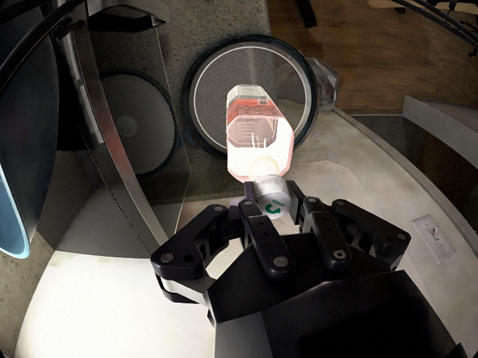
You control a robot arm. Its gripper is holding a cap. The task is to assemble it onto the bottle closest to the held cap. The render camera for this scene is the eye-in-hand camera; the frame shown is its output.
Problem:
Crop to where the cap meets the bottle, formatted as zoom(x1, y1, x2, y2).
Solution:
zoom(220, 130, 320, 230)
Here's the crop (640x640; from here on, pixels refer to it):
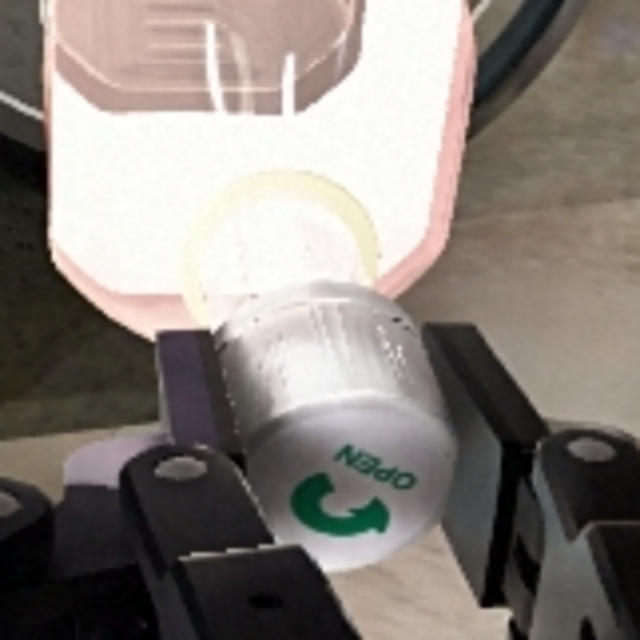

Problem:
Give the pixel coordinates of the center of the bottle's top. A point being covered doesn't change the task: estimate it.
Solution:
(301, 343)

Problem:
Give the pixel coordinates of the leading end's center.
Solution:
(309, 374)

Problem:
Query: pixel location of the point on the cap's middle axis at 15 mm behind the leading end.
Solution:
(326, 447)

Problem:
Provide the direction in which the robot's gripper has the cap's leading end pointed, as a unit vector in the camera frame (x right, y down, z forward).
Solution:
[-0.04, -0.57, 0.82]

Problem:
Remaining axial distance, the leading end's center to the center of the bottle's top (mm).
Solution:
12 mm

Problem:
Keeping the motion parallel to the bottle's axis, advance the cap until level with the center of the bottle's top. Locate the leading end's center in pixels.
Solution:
(296, 321)

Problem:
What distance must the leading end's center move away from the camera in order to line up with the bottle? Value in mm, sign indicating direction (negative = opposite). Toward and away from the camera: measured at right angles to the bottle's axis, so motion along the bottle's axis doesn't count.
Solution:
4
